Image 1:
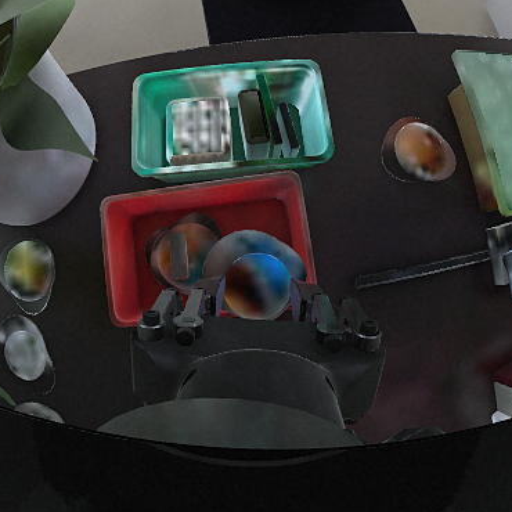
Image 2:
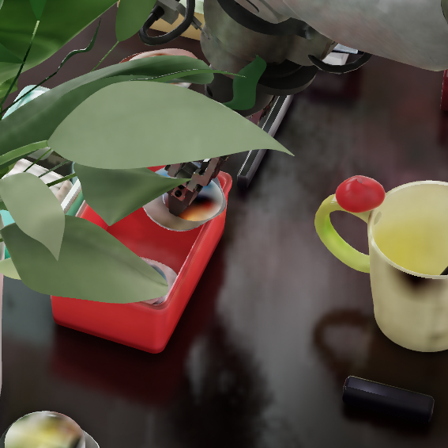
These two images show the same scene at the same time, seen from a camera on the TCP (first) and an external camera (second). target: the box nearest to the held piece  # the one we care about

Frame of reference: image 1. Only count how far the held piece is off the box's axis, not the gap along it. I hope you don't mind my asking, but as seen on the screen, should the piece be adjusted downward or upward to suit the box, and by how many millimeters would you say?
Upward, 17.8 mm
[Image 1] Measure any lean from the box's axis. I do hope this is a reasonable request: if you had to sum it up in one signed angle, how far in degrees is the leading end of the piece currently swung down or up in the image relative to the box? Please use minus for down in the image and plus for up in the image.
+7.6°
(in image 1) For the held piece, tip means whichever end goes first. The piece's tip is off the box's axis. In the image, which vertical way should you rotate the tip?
Down
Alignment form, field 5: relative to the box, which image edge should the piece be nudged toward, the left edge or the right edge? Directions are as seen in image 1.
Left edge
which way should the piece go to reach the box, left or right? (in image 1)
left
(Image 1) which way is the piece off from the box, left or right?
right
